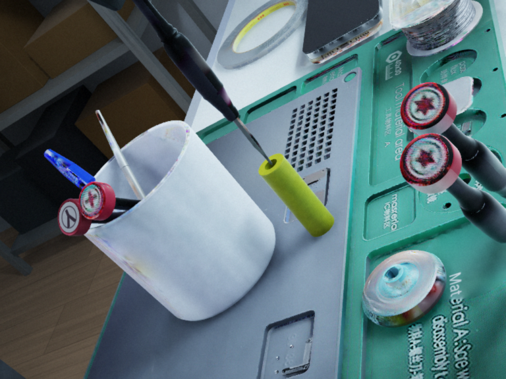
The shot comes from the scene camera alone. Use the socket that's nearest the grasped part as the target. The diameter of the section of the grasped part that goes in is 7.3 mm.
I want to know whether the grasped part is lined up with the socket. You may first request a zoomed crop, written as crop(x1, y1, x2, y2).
crop(210, 120, 310, 220)
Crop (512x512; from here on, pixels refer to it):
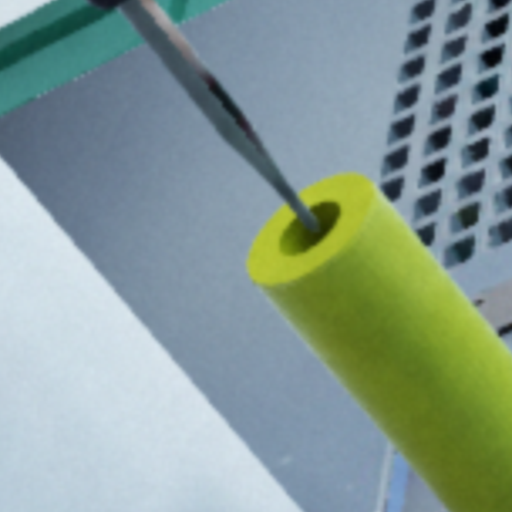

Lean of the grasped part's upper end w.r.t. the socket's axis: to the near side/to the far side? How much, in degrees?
1.8° to the far side

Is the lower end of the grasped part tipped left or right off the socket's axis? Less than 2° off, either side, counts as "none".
none

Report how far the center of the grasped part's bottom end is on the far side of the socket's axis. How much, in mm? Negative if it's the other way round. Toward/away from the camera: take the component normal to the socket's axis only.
-4.8

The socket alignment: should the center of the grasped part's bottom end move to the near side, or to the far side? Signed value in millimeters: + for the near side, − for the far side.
-4.8

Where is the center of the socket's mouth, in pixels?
[309, 228]

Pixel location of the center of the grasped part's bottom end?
[318, 231]

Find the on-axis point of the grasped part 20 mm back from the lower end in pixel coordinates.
[207, 92]

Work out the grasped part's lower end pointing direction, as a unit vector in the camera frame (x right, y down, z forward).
[0.57, 0.69, 0.44]

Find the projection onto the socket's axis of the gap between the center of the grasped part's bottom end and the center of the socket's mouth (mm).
1.5

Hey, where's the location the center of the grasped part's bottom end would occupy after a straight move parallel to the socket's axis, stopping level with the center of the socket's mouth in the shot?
[326, 241]

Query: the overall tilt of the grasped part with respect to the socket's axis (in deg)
2.1
